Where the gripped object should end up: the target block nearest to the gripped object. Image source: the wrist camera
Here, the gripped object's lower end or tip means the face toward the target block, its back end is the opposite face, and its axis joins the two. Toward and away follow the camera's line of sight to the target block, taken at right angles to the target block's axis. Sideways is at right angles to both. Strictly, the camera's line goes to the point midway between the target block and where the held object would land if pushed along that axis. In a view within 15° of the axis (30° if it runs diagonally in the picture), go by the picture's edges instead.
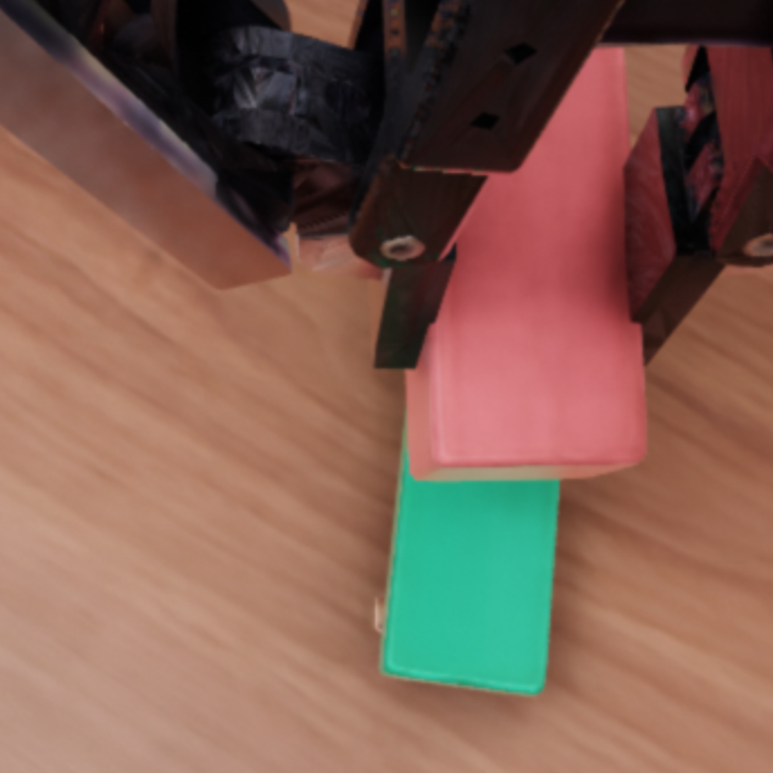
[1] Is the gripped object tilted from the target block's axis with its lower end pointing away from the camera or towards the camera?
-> Away
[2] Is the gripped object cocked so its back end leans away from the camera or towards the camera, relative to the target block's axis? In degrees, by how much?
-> 7° towards
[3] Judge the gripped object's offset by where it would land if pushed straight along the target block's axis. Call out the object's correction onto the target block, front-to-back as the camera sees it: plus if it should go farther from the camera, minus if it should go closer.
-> -13 mm
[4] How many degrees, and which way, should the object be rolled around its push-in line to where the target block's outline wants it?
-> 8° clockwise.
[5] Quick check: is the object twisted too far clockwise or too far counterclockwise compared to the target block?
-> counterclockwise
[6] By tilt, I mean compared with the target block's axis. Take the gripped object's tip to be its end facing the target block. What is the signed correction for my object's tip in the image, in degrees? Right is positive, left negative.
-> 5°
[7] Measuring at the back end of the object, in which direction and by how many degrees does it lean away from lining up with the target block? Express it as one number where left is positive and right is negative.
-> -5°
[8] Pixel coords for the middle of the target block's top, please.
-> (485, 434)
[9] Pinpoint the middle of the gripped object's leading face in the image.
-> (491, 295)
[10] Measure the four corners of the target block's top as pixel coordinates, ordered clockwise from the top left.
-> (430, 204), (579, 219), (547, 697), (380, 674)
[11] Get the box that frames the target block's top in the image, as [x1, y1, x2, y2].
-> [380, 204, 579, 697]
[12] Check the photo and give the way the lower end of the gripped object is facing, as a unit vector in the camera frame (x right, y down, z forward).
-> [0.02, 0.13, 0.99]
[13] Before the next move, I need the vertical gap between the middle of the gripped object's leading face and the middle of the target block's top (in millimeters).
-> 30
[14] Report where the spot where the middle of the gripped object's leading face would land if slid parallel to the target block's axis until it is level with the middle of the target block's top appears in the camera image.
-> (468, 355)
